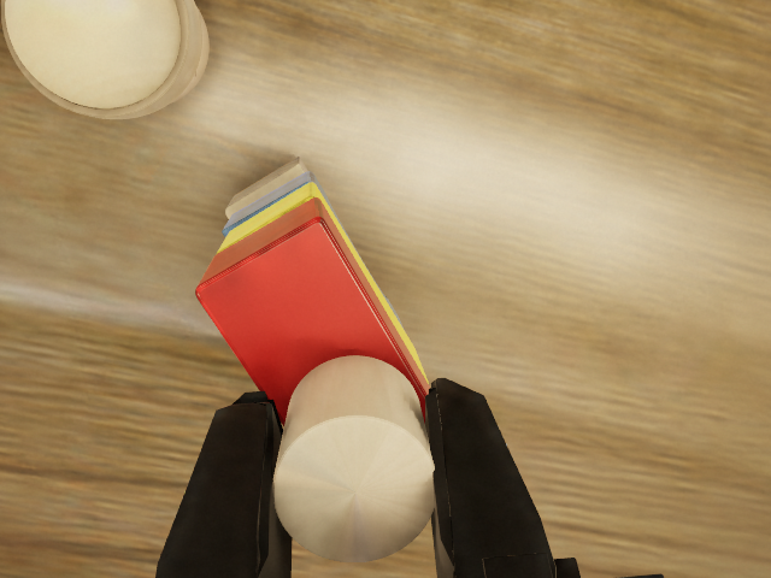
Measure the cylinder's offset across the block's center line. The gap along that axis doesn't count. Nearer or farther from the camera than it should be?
farther

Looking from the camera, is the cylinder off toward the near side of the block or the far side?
Far side

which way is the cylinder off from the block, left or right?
right

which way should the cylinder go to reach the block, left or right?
left

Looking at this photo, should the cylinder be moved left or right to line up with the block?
It should be moved left.

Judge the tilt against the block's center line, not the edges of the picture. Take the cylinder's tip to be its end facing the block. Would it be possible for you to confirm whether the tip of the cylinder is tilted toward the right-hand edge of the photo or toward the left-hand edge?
It is tilted toward the right-hand edge.
